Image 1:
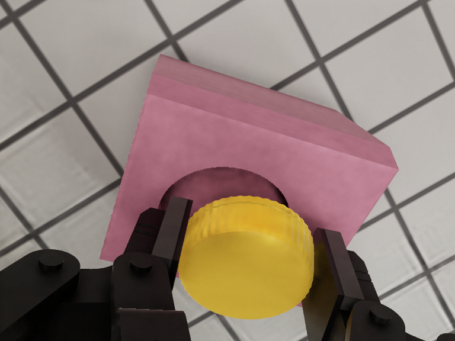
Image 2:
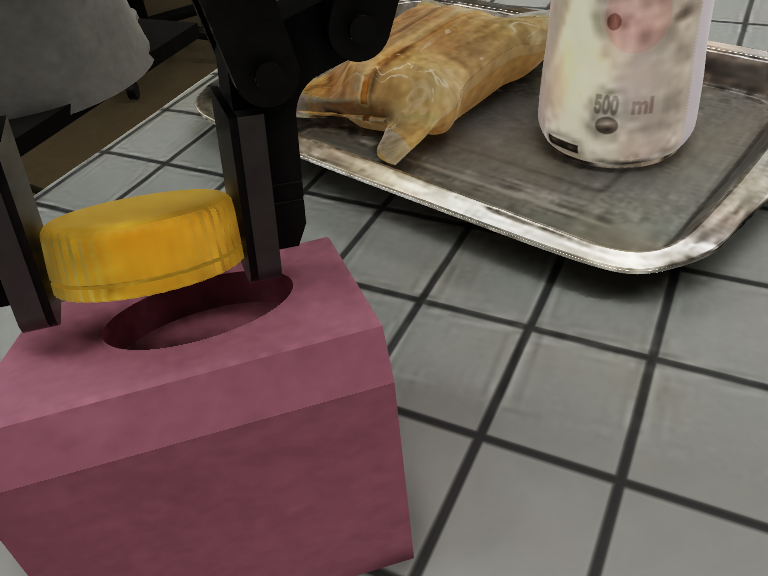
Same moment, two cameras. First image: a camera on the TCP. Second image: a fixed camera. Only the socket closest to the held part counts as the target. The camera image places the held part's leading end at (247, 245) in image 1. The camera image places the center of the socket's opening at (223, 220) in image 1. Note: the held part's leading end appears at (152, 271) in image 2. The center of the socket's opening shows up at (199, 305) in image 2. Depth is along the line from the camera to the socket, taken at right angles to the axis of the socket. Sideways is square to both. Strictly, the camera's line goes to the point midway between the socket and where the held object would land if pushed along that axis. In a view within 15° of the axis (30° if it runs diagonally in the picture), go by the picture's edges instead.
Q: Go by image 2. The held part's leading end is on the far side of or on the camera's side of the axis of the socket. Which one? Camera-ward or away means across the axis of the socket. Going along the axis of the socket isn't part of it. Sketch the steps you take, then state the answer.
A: Image 2: leading end at (152, 271), socket at (199, 305)
Image 1: leading end at (247, 245), socket at (223, 220)
Let g be the gap along the axis, d the offset away from image 2's camera, and s the offset to the right in image 2
s ≈ -7.2 mm
In image 2 it looks 9.9 mm out along the axis: 0.95 g + 0.31 d + 0.01 s = 9.9
In image 1 it looks 7.3 mm out along the axis: 0.67 g + 0.73 d - 0.13 s = 7.3
Solving: g = 10.9 mm, d = -1.3 mm
So: camera's side
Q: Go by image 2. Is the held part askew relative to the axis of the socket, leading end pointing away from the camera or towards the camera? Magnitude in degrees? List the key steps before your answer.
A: If it were straight, the held part would be seen about 76° from end-on
It's seen about 77° from end-on
Its tail end leans 77 - 76 = 1° away from the camera, so its leading end points towards the camera
So: towards, 1°
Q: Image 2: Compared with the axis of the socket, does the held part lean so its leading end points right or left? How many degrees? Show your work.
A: Leading end at (152, 271)
10 mm back along its center line: (141, 225)
If it were straight, that would be at (138, 226)
The difference has a component of 3.4 px right
At about 5.01 px/mm, that's 3.4 / 5.01 = 0.7 mm
Its tail end leans asin(0.7 / 10) = 4° that way, so its leading end points left
So: left, 4°
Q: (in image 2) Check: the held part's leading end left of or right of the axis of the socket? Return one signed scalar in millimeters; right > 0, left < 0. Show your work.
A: Leading end at (152, 271), socket at (199, 305)
Gap along the axis ≈ 10.9 mm
Pushed straight in, it lands at (167, 317)
Its miss has a component of 34.1 px left
Scale that way ≈ 4.71 px/mm
Offset = 34.1 / 4.71 = 7.2 mm
So: -7.2
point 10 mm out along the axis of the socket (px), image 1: (223, 242)
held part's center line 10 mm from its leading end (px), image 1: (245, 269)
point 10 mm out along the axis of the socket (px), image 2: (186, 264)
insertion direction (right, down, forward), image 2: [0.19, 0.92, 0.34]
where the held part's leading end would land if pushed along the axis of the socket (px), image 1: (246, 220)
